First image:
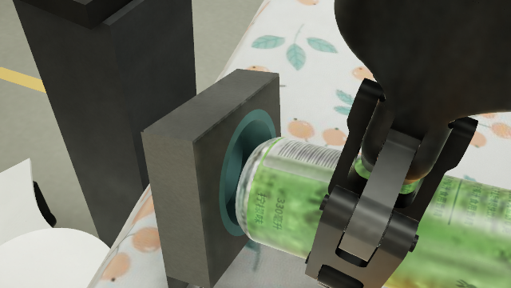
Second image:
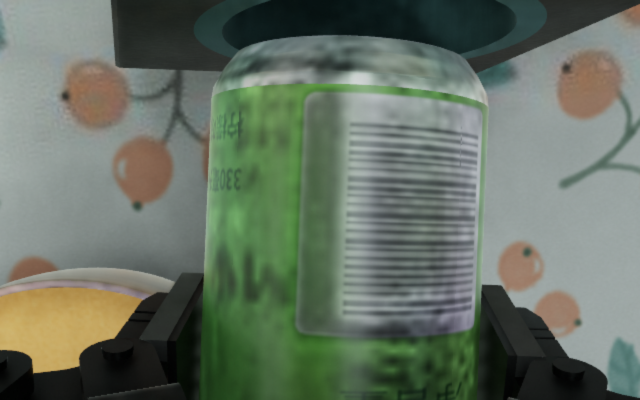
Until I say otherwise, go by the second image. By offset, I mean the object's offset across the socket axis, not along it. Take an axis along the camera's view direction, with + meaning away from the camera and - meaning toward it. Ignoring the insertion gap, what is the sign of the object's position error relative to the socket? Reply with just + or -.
+
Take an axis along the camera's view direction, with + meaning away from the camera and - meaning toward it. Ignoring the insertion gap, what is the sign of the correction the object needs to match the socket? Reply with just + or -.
-
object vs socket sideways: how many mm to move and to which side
3.6 mm, right
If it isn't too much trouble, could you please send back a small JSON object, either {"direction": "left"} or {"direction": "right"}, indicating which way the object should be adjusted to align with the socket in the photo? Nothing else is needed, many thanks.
{"direction": "right"}
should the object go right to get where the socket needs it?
yes
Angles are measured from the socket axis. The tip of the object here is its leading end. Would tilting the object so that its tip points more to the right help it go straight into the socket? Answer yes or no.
no
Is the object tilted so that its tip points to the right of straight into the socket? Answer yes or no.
yes
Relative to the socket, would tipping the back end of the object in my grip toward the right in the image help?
Yes
